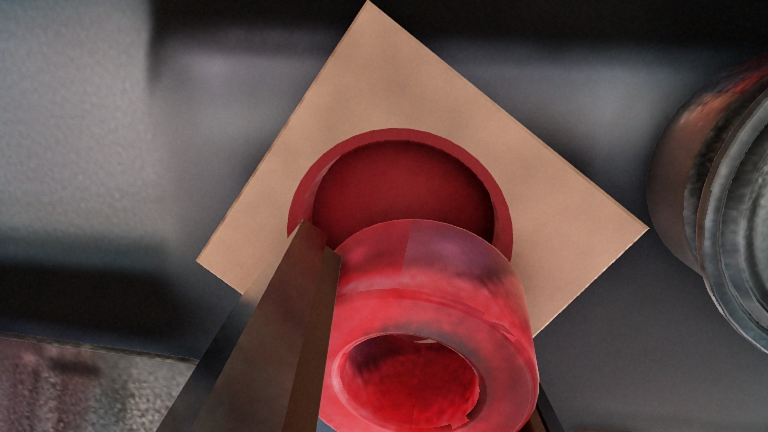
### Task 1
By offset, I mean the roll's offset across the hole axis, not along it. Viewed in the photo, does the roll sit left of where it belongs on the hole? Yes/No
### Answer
No

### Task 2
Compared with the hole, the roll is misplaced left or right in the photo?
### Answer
Right

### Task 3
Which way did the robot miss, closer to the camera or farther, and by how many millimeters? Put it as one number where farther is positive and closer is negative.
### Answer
+6.0 mm

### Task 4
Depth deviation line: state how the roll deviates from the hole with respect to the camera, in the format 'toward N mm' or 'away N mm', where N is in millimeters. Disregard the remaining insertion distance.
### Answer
away 6.0 mm

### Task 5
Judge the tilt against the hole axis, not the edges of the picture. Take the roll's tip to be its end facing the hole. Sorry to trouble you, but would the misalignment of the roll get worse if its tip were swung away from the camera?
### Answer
No
